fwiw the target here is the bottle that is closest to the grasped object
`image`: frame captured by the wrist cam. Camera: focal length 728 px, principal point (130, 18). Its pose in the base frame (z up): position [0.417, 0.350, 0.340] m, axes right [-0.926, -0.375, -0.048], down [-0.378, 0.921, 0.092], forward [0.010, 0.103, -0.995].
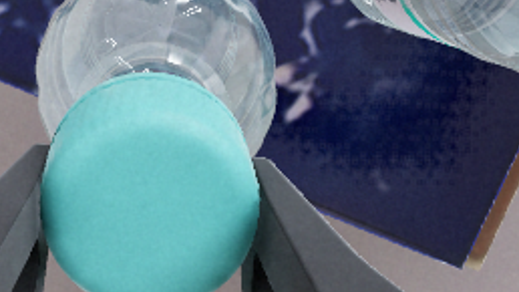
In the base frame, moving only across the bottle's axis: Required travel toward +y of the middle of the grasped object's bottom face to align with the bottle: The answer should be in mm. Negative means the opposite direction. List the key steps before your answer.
Move to the right ≈ 0.0 mm, along [-0.93, -0.38, 0.00]
Move toward the bottom of the picture ≈ 0.0 mm, along [-0.38, 0.93, 0.00]
y: 0.0 × -0.38 + 0.0 × 0.93 = 0.0 mm
So: 0.0
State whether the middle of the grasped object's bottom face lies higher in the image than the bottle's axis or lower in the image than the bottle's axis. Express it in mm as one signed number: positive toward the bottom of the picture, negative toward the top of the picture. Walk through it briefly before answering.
Leading end at (148, 167), bottle at (152, 123)
Gap along the axis ≈ 29.5 mm
Pushed straight on, it lands at (152, 123)
Its miss has a component of 0.2 px toward the bottom of the picture
Scale that way ≈ 4.98 px/mm
Offset = 0.2 / 4.98 = 0.0 mm
So: 0.0
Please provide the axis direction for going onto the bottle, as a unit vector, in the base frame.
[0.00, 0.00, -1.00]
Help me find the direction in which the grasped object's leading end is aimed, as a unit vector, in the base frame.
[0.07, -0.09, -0.99]
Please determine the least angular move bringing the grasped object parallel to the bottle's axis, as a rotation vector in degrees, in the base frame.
[5, 4, 0]
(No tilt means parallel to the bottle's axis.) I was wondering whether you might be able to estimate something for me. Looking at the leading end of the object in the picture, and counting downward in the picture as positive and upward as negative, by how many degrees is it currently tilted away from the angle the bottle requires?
-7°
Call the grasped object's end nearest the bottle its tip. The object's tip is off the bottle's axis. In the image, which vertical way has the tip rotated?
Up
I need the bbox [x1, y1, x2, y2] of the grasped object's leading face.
[49, 72, 247, 258]
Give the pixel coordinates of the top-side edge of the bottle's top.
(152, 42)
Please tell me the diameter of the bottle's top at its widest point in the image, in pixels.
163
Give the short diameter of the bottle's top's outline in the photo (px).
157
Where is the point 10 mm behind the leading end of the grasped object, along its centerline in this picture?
(149, 195)
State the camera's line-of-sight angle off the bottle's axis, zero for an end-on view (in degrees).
14
